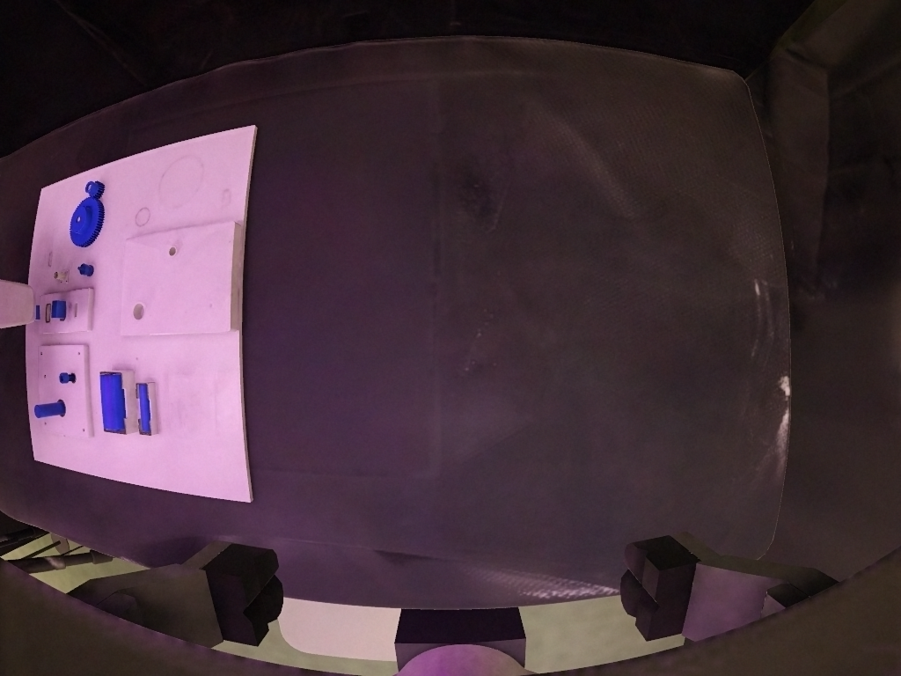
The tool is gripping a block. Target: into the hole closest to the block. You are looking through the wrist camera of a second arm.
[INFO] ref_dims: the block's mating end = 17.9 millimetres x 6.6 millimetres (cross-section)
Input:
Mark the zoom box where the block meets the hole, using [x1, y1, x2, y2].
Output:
[10, 260, 110, 360]
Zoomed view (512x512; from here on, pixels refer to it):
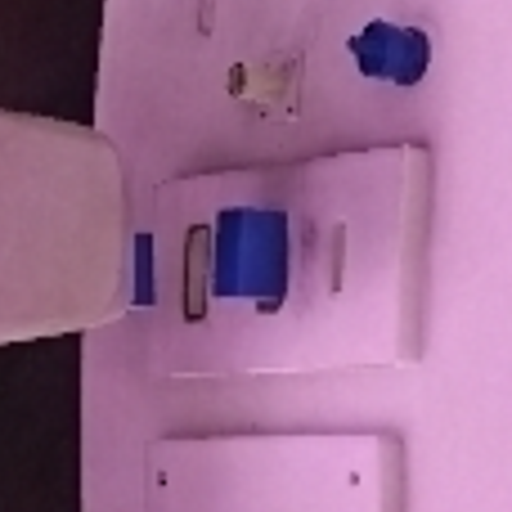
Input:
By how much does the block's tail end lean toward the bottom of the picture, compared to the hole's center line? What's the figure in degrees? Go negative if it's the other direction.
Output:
5.4
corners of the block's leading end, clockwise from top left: [140, 234], [152, 232], [156, 305], [144, 308]
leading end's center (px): [148, 270]
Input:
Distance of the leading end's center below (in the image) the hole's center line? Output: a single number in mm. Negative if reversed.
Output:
0.5
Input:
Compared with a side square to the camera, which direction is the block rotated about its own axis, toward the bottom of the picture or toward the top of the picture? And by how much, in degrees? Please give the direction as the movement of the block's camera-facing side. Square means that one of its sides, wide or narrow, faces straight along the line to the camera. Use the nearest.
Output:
Unclear from this view: somewhere between 12.0 deg up and 17.0 deg down. I'd look again from closer, or from another side.
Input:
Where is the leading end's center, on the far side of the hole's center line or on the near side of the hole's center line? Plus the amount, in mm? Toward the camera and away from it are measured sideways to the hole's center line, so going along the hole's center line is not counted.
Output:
Hard to tell from this view: probably between 5.0 mm to the near side and 5.0 mm to the far side. A closer look or another angle would help.
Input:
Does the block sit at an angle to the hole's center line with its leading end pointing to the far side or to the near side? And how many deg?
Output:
near side, 0.5 deg
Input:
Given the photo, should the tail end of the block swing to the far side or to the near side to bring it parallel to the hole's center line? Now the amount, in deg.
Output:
near side, 0.5 deg
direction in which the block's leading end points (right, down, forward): [0.02, -0.07, 1.00]
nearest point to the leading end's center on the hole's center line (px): [148, 268]
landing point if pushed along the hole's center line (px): [195, 274]
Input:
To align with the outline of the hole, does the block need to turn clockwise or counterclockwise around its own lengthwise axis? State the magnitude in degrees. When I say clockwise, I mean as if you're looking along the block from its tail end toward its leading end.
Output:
Unclear from this view: probably between 6.0 deg clockwise and 23.0 deg counterclockwise. A closer look or another angle would help.
